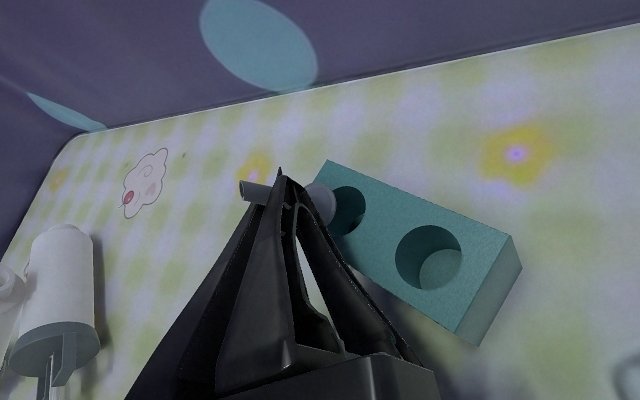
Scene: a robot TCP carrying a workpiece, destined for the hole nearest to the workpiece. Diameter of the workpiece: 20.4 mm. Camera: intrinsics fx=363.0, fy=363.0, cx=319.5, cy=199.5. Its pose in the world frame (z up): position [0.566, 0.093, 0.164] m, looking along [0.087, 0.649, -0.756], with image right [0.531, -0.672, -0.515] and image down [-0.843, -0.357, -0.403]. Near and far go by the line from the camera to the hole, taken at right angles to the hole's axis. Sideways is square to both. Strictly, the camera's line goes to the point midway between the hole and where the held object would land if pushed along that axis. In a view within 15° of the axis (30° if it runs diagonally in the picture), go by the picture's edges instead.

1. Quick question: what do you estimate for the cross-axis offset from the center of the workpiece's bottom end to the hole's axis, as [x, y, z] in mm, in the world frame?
[4.0, -8.8, 0.0]
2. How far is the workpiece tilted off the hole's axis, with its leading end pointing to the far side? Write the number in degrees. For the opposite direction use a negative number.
+11.2
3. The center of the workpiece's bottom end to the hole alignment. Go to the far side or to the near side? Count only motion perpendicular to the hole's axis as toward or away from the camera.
Near side
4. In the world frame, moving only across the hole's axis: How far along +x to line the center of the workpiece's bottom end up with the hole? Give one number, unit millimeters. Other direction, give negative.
+4
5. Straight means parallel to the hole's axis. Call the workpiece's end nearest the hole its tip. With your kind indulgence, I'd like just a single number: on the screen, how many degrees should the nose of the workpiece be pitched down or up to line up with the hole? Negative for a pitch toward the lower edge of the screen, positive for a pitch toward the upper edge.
-12.4°
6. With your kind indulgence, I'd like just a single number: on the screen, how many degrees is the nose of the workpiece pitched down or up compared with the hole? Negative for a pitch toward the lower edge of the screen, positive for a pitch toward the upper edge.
+12.4°
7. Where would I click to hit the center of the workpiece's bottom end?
x=315, y=206
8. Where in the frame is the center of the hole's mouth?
x=340, y=210
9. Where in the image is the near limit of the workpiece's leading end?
x=332, y=218
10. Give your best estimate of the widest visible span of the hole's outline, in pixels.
55 px
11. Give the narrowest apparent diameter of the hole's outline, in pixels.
44 px
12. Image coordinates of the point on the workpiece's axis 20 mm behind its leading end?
x=288, y=200
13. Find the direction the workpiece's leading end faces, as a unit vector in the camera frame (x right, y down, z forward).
[0.51, 0.13, 0.85]
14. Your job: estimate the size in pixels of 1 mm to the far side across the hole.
1.9
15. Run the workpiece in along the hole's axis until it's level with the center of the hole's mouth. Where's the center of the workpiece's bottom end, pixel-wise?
x=321, y=211
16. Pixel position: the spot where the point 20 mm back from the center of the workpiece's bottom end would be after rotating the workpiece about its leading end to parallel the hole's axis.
x=288, y=186
